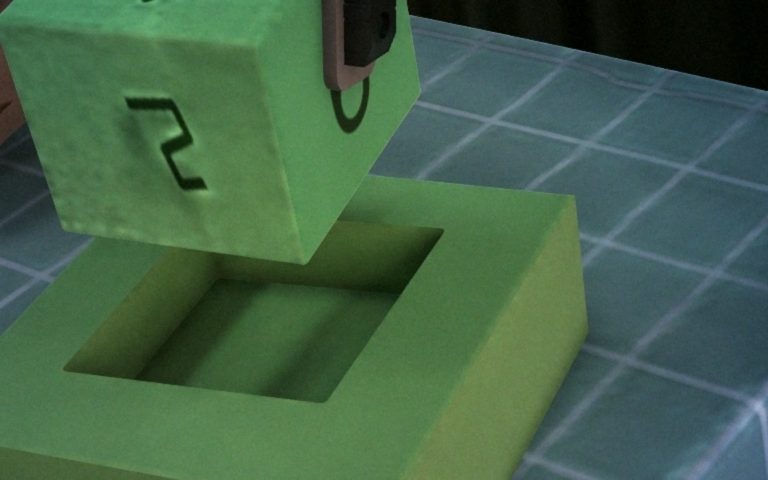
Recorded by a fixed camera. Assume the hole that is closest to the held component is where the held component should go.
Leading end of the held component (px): x=247, y=161
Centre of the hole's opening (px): x=259, y=297
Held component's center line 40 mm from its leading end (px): x=215, y=31
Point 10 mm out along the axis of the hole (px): x=252, y=265
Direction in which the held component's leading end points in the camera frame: [0.14, 0.76, 0.63]
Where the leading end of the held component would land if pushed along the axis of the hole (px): x=269, y=268
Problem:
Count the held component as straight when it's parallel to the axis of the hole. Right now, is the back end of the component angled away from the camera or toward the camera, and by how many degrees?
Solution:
Toward the camera, 7 degrees
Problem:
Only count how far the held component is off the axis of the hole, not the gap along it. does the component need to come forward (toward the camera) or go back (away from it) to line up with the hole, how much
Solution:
forward, 13 mm
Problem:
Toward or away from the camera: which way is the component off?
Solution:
Away from the camera
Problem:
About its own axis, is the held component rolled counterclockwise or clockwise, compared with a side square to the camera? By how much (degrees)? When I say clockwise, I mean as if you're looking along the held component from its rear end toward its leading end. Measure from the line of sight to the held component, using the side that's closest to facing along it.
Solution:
Clockwise, 35°
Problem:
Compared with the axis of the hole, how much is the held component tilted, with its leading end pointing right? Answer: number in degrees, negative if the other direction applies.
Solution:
1
